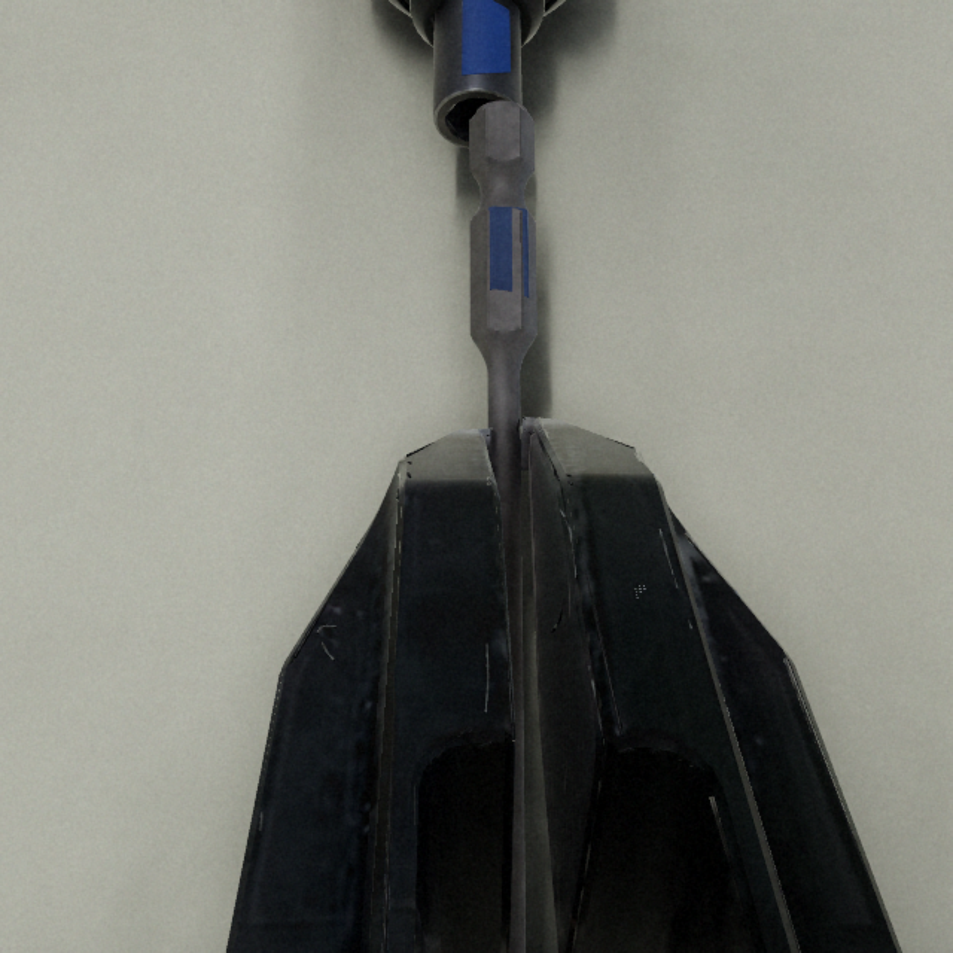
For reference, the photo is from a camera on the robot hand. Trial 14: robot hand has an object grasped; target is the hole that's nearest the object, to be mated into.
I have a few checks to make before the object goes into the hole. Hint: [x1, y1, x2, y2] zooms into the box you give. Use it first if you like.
[300, 0, 790, 490]
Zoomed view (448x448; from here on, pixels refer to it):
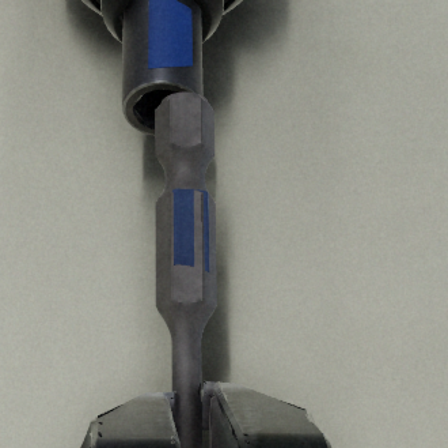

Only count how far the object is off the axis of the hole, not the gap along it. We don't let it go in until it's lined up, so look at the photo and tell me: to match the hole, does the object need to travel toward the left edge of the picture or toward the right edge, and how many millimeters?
Toward the left edge, 3 mm

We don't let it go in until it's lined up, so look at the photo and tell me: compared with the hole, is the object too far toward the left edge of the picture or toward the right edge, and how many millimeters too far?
Toward the right edge, 3 mm

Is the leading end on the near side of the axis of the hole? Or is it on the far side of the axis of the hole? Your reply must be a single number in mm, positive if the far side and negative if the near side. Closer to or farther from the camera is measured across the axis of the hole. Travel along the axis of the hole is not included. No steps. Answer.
-5

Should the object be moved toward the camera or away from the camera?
away from the camera

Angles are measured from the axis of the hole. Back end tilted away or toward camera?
away

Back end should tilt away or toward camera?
toward

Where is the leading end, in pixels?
(184, 102)

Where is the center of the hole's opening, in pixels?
(162, 110)

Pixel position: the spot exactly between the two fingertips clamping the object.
(186, 408)

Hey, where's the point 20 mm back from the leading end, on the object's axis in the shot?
(185, 262)

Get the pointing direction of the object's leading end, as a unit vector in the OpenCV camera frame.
[0.00, -0.99, 0.16]

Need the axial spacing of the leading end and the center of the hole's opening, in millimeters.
3 mm

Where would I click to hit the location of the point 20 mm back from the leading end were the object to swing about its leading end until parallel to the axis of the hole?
(186, 246)

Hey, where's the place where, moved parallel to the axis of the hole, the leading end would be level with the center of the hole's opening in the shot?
(184, 81)

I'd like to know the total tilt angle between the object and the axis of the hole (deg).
12°
